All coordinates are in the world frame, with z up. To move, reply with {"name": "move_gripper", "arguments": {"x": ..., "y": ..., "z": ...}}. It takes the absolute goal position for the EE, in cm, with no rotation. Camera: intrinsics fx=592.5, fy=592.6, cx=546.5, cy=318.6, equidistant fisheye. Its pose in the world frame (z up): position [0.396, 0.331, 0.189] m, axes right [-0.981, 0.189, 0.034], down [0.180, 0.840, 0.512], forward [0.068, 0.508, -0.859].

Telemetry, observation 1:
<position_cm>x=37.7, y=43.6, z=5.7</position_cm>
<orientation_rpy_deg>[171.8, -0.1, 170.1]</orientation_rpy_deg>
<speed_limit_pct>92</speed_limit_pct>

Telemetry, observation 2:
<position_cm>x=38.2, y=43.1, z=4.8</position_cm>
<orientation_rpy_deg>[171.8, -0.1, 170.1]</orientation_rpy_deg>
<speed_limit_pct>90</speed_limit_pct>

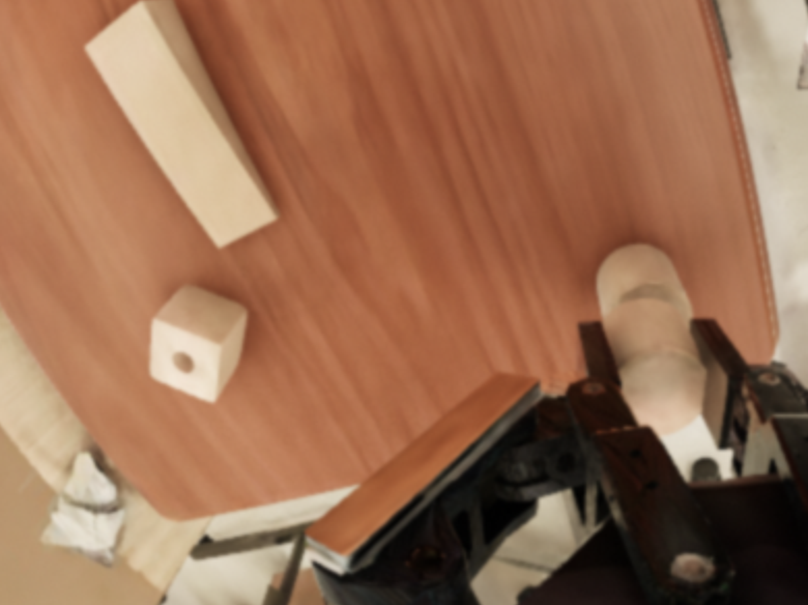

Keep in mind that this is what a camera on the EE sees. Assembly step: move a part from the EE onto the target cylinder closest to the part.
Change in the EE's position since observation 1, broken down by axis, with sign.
x=0.5, y=-0.5, z=-0.9
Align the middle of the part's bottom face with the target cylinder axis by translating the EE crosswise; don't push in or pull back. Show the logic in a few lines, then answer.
Now at x=38.2, y=43.1, z=4.8
Move by x=-0.4, y=0.1, z=0.0
x: 38.2 - 0.4 = 37.8
y: 43.1 + 0.1 = 43.2
z: 4.8 + 0.0 = 4.8
Answer: {"name": "move_gripper", "arguments": {"x": 37.8, "y": 43.2, "z": 4.8}}
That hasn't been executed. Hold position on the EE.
{"name": "move_gripper", "arguments": {"x": 38.2, "y": 43.1, "z": 4.8}}
